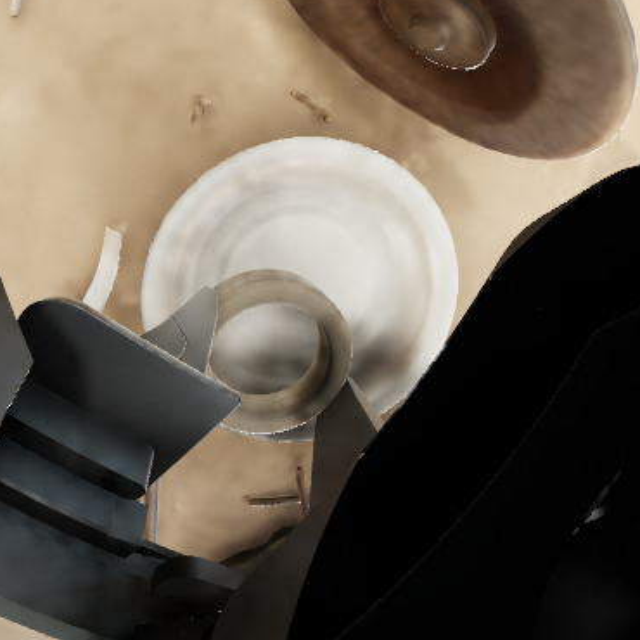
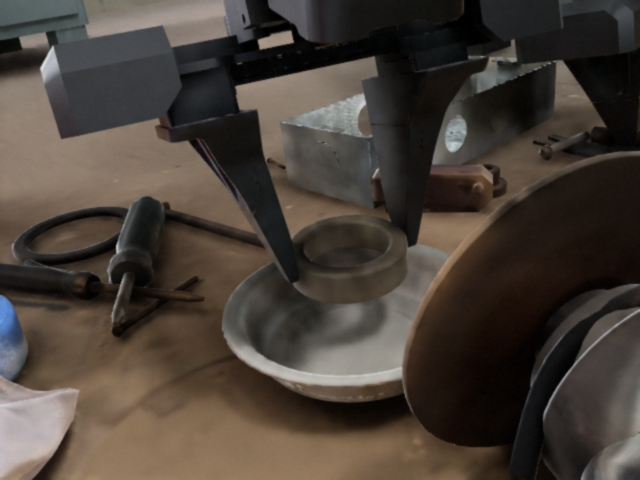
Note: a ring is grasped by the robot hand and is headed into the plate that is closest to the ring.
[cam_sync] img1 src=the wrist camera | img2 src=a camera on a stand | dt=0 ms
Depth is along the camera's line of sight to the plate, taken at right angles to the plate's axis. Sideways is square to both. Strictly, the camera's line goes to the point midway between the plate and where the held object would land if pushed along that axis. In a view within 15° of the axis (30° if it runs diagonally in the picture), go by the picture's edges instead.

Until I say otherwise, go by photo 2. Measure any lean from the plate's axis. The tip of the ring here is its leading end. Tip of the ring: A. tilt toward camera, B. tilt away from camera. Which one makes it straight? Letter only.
A

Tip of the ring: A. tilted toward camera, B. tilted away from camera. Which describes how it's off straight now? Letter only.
B

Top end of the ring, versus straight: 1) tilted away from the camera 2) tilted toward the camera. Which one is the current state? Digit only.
2

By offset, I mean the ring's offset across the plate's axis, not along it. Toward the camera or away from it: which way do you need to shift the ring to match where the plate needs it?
Toward
